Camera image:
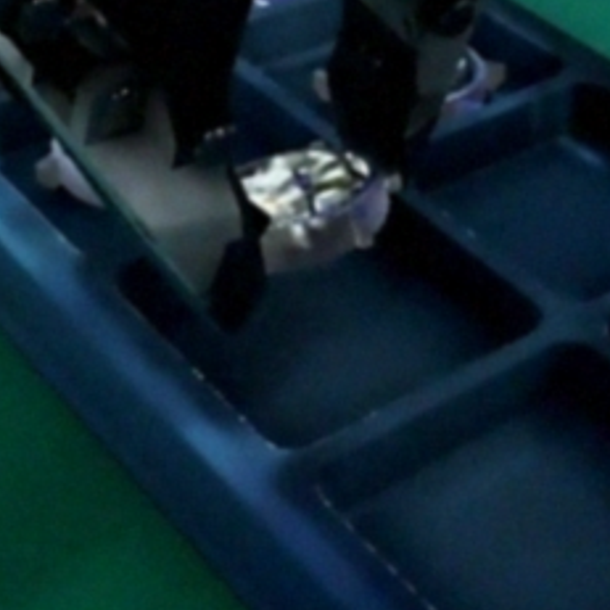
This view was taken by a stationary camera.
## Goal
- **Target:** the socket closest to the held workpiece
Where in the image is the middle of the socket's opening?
[326, 296]

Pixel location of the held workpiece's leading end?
[297, 232]

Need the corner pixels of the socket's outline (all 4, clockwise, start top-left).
[100, 274], [360, 168], [554, 319], [284, 458]

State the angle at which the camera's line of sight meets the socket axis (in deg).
51

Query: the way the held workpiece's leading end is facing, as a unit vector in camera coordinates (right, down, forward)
[0.18, 0.85, 0.50]

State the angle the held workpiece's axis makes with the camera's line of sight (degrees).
66

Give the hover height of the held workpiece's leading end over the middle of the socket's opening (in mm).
9

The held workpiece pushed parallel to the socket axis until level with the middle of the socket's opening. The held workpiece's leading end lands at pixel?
[298, 267]

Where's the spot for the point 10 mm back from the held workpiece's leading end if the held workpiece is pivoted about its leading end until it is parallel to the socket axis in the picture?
[297, 189]

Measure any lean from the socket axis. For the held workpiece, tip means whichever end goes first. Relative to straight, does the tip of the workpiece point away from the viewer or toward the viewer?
toward

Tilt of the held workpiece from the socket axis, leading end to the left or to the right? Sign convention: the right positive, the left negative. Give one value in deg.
13

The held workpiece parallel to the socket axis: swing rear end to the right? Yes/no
yes

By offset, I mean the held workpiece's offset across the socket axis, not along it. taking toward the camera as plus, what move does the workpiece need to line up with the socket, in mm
+9 mm

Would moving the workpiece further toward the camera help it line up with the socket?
Yes
